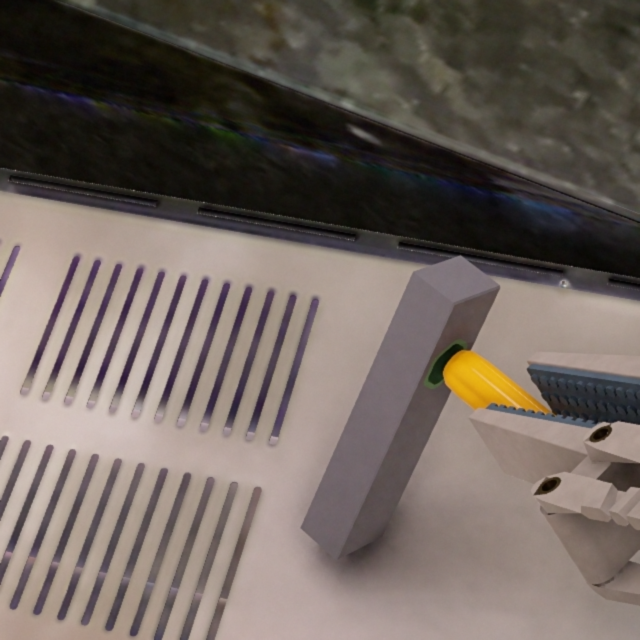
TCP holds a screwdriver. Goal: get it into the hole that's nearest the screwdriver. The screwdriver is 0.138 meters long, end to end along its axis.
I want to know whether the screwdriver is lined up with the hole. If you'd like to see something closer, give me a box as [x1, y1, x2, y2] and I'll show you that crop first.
[410, 290, 520, 400]
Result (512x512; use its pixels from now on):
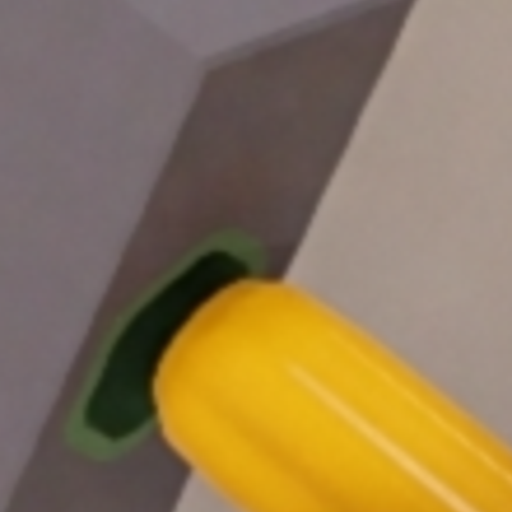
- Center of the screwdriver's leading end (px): (198, 335)
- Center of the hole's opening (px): (167, 345)
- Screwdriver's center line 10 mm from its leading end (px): (321, 436)
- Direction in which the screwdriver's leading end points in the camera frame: [-0.70, -0.59, 0.39]
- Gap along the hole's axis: 2.5 mm
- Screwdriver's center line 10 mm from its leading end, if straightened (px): (321, 433)
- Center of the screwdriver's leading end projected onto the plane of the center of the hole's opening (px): (168, 311)

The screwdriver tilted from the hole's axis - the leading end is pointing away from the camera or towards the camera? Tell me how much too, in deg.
2.3° towards

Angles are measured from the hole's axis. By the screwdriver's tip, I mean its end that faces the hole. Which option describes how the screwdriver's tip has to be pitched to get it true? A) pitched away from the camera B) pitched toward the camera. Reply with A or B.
A

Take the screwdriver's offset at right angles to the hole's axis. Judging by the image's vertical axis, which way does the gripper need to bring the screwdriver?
Down

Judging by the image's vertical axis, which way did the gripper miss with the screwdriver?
Up
